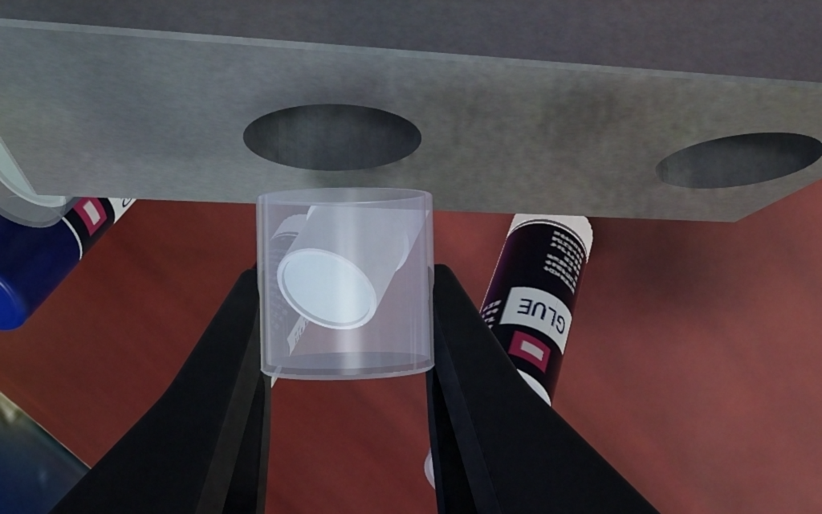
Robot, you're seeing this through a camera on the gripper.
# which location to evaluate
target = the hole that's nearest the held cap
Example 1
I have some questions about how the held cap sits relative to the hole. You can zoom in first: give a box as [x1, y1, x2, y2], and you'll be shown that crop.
[110, 30, 490, 410]
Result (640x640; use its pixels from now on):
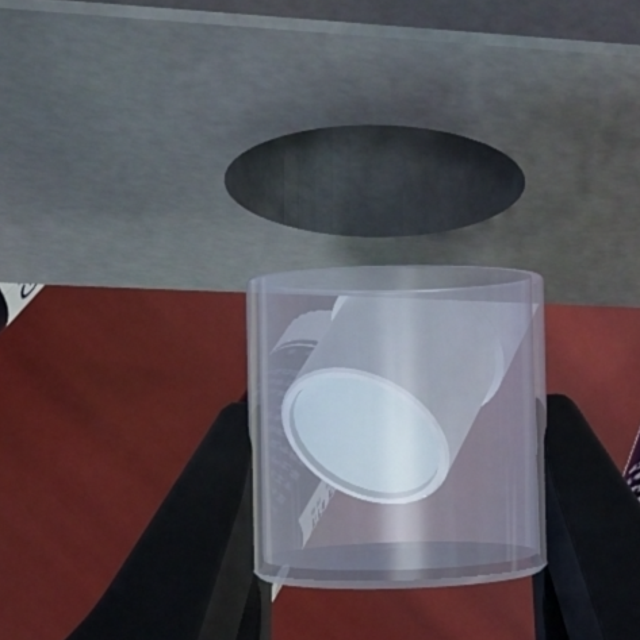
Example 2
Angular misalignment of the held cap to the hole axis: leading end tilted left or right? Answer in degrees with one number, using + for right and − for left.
-1
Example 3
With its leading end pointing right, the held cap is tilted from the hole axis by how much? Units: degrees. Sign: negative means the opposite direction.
-1
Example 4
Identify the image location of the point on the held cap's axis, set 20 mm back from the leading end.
(400, 514)
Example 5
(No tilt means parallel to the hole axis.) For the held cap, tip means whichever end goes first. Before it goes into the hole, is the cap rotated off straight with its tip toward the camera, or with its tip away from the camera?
It's rotated with its tip toward the camera.
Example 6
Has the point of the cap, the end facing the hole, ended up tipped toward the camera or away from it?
Toward the camera
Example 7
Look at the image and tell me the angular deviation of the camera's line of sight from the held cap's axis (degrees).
85 degrees
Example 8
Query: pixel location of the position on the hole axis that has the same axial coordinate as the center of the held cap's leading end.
(376, 279)
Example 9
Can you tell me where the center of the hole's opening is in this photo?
(376, 186)
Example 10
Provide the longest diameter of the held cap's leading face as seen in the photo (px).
297 px
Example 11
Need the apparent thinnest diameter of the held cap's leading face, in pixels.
25 px
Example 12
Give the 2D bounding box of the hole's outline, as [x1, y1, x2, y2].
[224, 125, 524, 237]
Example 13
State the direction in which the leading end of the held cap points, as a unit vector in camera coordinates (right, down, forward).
[-0.02, -1.00, 0.01]
